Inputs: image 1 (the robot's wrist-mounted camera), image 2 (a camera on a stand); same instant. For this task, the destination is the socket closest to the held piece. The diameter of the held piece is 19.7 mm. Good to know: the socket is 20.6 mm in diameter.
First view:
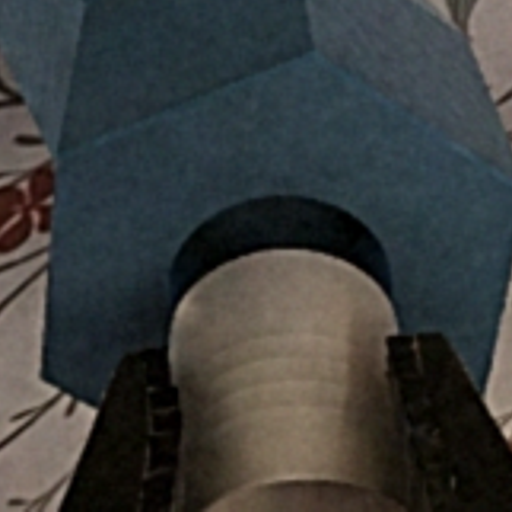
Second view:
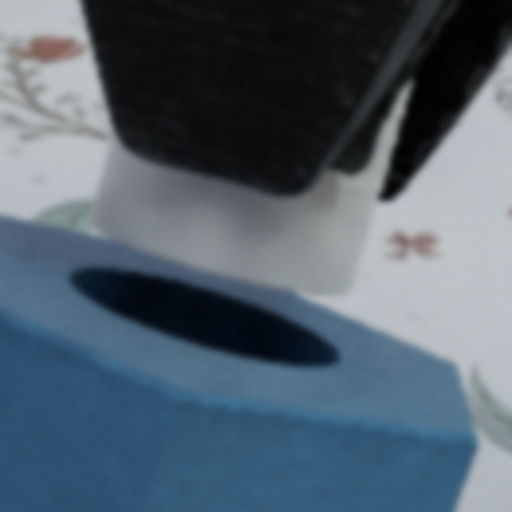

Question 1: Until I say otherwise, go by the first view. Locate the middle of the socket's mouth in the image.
[279, 291]

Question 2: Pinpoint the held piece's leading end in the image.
[283, 337]

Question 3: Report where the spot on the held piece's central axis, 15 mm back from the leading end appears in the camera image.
[295, 505]

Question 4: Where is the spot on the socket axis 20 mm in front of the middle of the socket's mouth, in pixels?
[297, 492]

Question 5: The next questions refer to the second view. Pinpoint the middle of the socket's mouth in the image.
[209, 317]

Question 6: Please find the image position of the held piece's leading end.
[224, 256]

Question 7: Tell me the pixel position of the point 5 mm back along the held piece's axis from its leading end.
[241, 195]

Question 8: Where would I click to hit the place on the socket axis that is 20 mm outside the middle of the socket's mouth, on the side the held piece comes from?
[291, 77]

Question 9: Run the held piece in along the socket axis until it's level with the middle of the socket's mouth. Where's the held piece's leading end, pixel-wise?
[204, 315]

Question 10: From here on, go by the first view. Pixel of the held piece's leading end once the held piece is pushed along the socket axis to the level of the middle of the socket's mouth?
[280, 294]

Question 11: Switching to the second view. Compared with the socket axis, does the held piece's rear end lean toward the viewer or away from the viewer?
Away

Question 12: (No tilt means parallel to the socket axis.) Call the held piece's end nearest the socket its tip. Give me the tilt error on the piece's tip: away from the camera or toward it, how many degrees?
Toward the camera, 2°
